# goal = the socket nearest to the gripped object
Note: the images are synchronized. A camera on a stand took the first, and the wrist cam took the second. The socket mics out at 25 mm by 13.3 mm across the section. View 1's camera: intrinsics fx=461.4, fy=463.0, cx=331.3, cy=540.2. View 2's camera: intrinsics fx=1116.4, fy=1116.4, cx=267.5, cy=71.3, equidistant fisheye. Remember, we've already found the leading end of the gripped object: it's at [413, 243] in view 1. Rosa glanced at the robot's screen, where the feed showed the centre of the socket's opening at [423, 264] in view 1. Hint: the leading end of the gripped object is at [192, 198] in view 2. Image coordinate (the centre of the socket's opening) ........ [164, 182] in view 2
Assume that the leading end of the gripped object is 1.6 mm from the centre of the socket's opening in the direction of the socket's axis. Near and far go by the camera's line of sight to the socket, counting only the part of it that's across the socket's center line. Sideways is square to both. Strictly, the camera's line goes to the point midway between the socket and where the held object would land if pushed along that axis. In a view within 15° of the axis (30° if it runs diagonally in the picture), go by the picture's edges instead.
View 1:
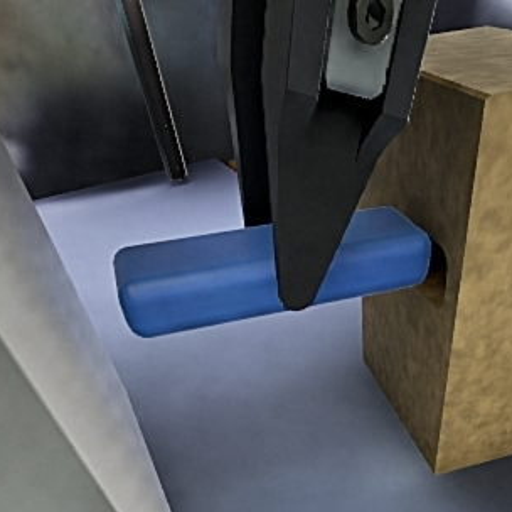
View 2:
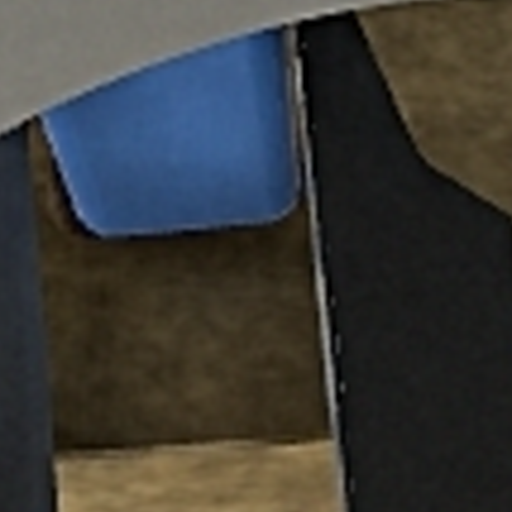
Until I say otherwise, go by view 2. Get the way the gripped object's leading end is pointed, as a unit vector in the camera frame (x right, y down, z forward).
[0.08, 0.66, 0.75]
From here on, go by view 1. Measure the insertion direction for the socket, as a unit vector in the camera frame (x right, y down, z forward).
[0.96, -0.27, 0.11]
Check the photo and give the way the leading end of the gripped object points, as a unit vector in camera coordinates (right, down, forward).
[0.94, -0.29, 0.20]
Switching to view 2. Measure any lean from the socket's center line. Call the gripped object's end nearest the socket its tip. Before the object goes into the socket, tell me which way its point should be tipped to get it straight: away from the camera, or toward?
Toward
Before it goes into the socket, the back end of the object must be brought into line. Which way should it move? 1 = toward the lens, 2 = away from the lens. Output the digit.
2
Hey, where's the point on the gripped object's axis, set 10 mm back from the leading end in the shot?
[179, 140]
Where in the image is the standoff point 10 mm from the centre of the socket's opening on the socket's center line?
[156, 119]
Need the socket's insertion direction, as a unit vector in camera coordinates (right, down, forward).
[0.01, 0.71, 0.70]
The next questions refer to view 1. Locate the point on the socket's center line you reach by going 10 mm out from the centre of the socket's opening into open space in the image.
[384, 272]
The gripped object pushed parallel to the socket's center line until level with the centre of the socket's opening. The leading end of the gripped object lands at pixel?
[419, 241]
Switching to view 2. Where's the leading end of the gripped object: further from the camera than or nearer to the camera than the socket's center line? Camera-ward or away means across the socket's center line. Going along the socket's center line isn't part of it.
Nearer
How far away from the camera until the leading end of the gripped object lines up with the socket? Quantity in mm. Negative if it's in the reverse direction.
4.0
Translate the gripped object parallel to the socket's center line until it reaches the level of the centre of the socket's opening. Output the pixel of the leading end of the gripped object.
[193, 208]
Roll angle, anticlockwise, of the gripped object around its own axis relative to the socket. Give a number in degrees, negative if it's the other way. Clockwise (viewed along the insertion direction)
-1
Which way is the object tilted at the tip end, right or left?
Right
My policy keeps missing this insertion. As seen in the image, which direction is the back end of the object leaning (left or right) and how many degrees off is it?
Left, 4 degrees
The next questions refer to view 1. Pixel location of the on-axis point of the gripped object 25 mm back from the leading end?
[314, 260]
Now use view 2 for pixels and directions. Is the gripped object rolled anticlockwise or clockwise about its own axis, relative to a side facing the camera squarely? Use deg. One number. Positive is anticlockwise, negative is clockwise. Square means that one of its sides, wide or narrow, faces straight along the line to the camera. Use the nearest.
-8
